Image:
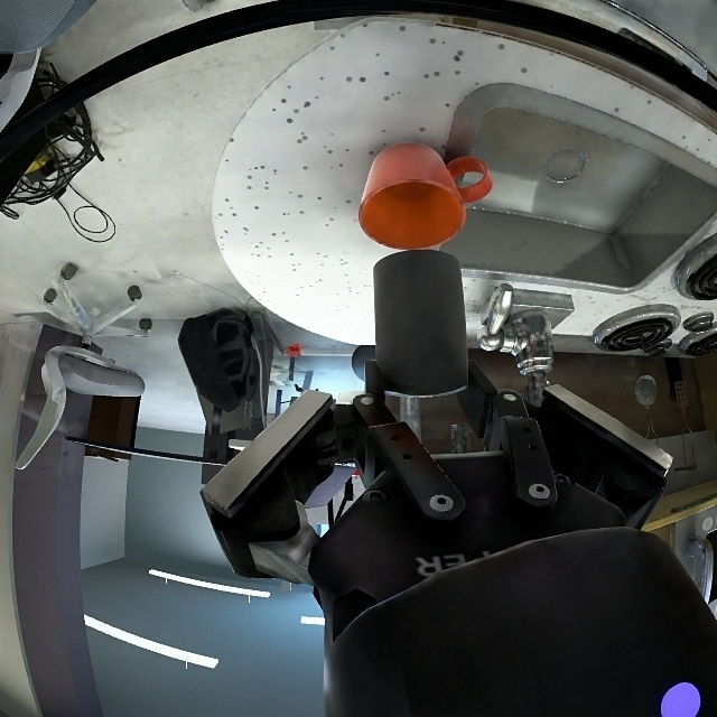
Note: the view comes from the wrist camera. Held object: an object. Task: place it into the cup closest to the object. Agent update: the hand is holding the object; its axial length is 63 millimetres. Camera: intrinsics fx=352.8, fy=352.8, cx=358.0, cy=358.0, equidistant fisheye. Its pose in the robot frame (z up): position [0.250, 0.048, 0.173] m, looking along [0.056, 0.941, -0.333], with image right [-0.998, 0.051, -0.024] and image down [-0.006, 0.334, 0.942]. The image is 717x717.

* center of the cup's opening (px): [412, 218]
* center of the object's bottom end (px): [416, 267]
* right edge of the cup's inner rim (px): [462, 216]
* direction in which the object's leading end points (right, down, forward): [-0.02, -0.99, 0.15]
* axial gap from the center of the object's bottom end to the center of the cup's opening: 31.9 mm
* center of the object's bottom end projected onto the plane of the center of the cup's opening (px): [412, 219]
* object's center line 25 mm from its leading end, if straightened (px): [419, 312]

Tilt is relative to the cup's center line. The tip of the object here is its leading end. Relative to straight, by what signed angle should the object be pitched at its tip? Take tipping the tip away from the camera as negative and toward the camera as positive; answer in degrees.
-11°

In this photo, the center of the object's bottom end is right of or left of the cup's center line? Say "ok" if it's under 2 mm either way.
ok

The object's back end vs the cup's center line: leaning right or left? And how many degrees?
right, 1°

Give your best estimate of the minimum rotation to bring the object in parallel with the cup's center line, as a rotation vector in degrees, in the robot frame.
[11, 2, 0]

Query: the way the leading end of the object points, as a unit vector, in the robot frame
[0.03, -0.19, -0.98]

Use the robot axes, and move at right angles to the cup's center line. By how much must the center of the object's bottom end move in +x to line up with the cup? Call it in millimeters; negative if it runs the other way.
0.2
